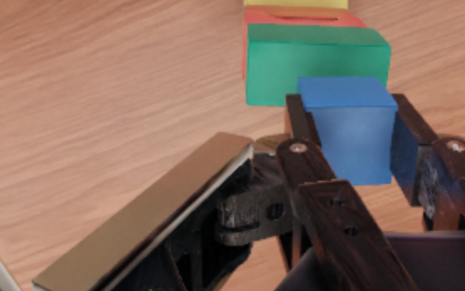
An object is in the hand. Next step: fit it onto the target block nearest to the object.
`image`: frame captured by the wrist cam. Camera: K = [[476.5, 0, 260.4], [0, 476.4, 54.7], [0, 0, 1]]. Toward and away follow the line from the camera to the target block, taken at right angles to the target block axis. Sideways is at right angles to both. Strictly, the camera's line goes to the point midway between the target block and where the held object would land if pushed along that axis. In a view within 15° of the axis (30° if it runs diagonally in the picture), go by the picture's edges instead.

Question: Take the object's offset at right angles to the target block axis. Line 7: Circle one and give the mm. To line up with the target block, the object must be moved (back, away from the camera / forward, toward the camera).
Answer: Forward, toward the camera, 8.0 mm
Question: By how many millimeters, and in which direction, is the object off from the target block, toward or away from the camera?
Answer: 8.0 mm away from the camera
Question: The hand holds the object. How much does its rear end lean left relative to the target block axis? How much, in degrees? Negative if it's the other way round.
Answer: +1
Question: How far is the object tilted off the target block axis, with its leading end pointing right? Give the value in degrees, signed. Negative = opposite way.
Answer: +1
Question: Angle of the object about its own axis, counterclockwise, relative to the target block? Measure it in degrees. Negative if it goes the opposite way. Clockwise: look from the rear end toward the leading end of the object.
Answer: +3
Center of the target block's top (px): [318, 76]
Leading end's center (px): [335, 111]
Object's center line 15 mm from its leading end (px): [342, 128]
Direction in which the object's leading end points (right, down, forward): [-0.03, -0.29, 0.96]
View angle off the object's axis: 26°
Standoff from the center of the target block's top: 19.0 mm
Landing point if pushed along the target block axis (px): [325, 92]
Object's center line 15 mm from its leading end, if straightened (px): [343, 129]
